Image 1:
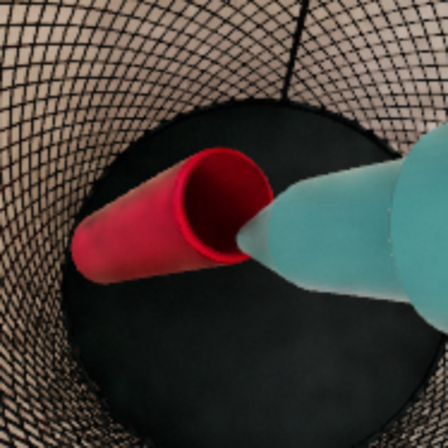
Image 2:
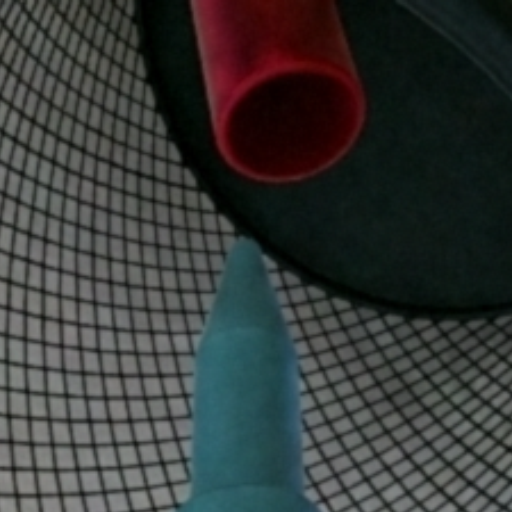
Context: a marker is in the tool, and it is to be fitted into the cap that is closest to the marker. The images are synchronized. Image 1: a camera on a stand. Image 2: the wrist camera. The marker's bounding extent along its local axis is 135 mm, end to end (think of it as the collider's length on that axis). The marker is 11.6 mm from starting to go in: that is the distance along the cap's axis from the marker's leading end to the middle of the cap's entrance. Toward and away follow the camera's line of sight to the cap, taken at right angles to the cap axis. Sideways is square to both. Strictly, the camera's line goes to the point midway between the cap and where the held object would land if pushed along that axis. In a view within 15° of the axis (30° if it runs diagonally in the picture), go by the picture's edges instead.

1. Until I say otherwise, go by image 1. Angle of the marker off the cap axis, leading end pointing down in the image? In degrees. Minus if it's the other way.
-4
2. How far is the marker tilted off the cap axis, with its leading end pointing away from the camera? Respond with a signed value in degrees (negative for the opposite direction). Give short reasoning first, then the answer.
Leading end at [246, 239]
20 mm back along its center line: [348, 232]
If it were straight, that would be at [371, 212]
The difference has a component of 24.6 px closer to the camera
At about 7.61 px/mm, that's 24.6 / 7.61 = 3.2 mm
Its rear end leans asin(3.2 / 20) = 9° that way, so its leading end points farther from the camera
Answer: 9
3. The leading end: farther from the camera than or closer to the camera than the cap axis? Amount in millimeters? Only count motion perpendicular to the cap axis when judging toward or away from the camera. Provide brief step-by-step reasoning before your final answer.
Image 1: leading end at [246, 239], cap at [228, 204]
Image 2: leading end at [245, 246], cap at [291, 125]
Let g be the gap along the axis, d the offset away from image 1's camera, and s the offset downward in image 1
s ≈ 4.9 mm
In image 1 it looks 0.8 mm out along the axis: 0.58 g + 0.82 d - 0.04 s = 0.8
In image 2 it looks -8.0 mm across the axis (right is positive): 0.97 d - 0.24 s = -8.0
Solving: g = 11.7 mm, d = -7.0 mm
Answer: Closer, 7.0 mm
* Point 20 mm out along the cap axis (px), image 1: [327, 174]
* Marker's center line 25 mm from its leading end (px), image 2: [246, 441]
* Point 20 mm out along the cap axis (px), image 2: [326, 264]
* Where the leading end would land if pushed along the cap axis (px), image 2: [227, 167]
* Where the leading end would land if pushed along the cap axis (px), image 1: [196, 251]
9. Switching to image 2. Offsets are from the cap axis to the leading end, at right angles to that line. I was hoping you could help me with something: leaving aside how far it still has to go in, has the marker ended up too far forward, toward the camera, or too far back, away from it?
back
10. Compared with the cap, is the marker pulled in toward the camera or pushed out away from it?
Pushed out
